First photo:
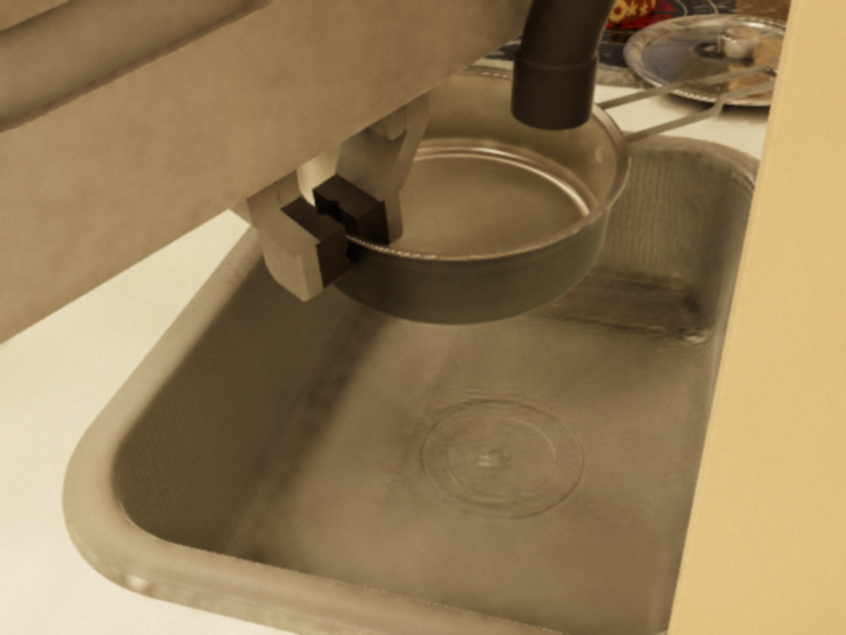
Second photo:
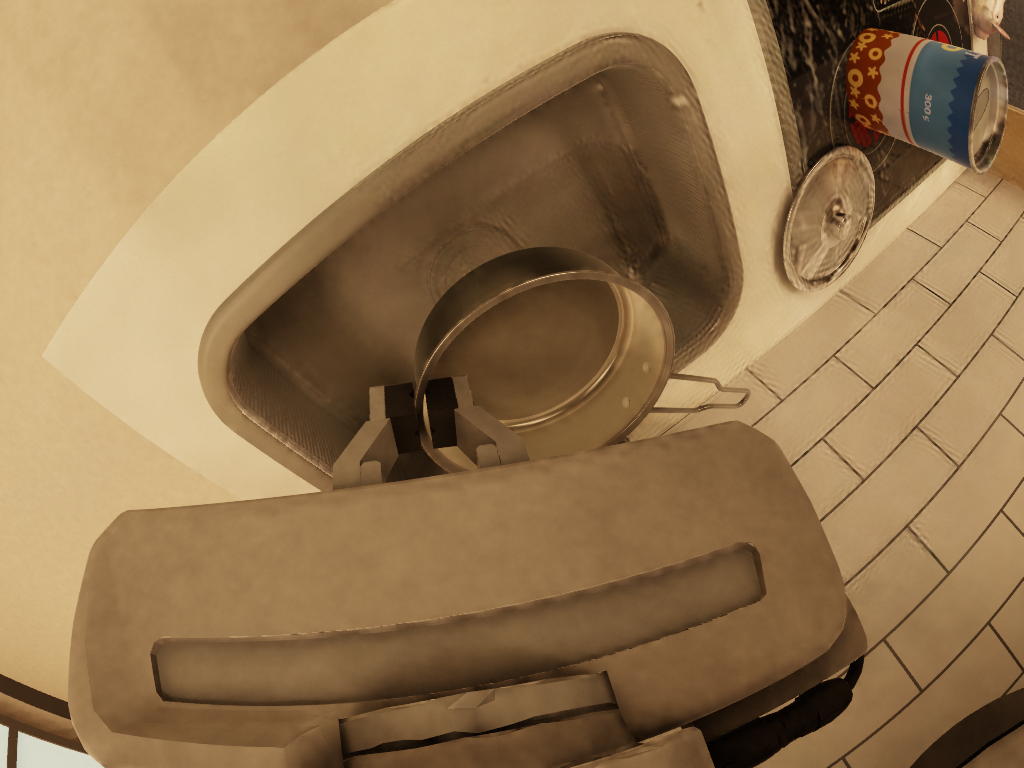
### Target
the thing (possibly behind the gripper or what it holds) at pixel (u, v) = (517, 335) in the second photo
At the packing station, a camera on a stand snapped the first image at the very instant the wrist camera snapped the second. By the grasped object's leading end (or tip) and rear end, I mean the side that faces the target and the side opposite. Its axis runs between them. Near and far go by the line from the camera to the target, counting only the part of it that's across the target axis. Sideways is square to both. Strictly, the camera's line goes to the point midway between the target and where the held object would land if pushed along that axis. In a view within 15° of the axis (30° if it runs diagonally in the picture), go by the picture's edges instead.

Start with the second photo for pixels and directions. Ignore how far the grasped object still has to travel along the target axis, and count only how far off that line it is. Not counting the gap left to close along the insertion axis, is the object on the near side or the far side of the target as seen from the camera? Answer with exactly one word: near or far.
near
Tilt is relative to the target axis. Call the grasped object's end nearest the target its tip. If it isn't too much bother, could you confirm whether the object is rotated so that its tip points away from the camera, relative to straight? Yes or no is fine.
No
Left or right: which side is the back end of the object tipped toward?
Left
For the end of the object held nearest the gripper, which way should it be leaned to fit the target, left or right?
right
